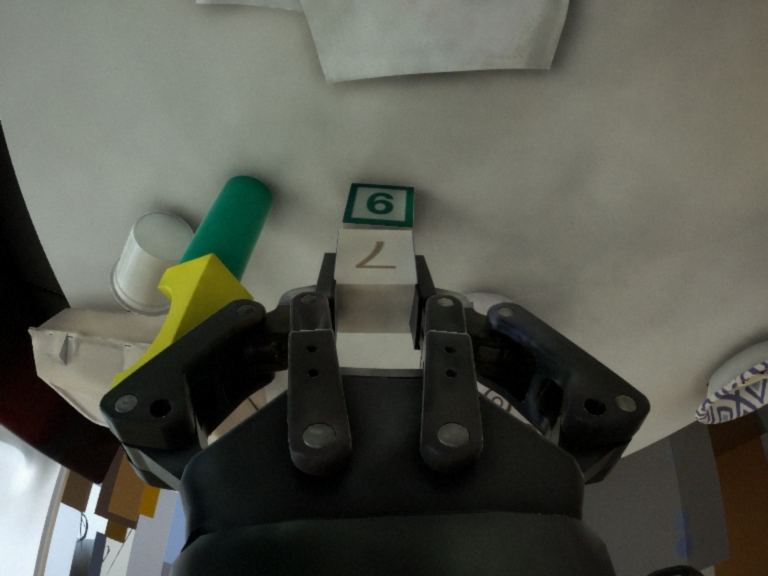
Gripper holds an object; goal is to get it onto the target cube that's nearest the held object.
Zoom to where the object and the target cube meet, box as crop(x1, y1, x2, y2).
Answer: crop(310, 180, 450, 320)
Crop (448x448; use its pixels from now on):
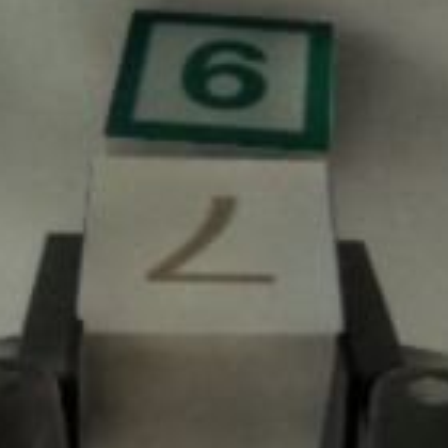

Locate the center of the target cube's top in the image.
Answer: (212, 226)

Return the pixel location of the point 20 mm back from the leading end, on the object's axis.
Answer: (207, 354)

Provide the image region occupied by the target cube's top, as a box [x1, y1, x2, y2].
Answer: [99, 135, 331, 308]

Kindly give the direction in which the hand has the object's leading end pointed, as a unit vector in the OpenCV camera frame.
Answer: [-0.02, -0.74, 0.67]

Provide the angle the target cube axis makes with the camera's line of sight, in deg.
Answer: 44°

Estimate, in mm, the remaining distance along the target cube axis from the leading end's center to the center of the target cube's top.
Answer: 5.7 mm

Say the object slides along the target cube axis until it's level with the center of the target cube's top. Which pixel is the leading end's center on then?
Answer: (211, 213)

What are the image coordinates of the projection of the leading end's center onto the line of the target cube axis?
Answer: (209, 255)

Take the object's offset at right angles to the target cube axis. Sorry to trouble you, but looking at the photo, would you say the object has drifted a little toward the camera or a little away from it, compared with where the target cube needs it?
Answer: toward

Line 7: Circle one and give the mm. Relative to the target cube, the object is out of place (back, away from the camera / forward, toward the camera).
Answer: Forward, toward the camera, 2.4 mm

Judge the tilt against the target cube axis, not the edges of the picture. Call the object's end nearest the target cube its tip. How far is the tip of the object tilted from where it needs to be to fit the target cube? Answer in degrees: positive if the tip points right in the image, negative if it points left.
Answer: -5°

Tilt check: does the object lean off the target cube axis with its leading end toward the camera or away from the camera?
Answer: away
